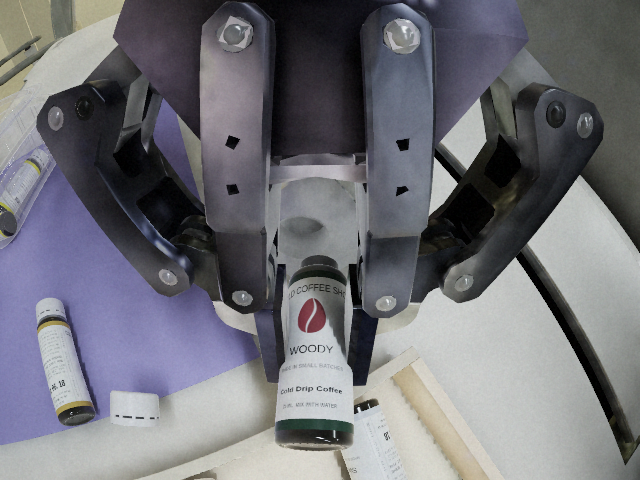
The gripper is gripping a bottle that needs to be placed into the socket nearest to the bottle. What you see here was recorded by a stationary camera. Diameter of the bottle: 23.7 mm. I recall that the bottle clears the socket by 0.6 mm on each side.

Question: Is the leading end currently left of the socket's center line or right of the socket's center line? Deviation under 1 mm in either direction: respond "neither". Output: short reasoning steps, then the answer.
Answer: Leading end at (319, 268), socket at (300, 238)
Gap along the axis ≈ 13.2 mm
Pushed straight in, it lands at (319, 246)
Its miss has a component of 19.1 px right
Scale that way ≈ 2.3 px/mm
Offset = 19.1 / 2.3 = 8.3 mm
Answer: Right

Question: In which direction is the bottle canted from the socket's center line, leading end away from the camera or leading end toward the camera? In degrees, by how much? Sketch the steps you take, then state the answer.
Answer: If it were straight, the bottle would be seen about 47° from end-on
It's seen about 50° from end-on
Its rear end leans 50 - 47 = 3° away from the camera, so its leading end points toward the camera
Answer: Toward, 3 deg

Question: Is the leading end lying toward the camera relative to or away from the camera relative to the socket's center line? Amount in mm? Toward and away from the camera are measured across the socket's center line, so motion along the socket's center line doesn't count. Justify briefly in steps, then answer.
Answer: Leading end at (319, 268), socket at (300, 238)
Gap along the axis ≈ 13.2 mm
Pushed straight in, it lands at (319, 246)
Its miss has a component of 7.2 px away from the camera
Scale that way ≈ 1.71 px/mm
Offset = 7.2 / 1.71 = 4.2 mm
Answer: Away, 4.2 mm
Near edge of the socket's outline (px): (301, 215)
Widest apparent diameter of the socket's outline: 58 px
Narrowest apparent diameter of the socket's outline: 43 px
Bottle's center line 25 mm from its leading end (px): (317, 321)
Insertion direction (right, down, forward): [0.01, -0.66, 0.75]
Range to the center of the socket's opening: 13.3 cm
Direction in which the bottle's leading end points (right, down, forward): [0.02, -0.70, 0.71]
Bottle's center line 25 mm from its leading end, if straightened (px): (318, 319)
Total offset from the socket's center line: 9.3 mm
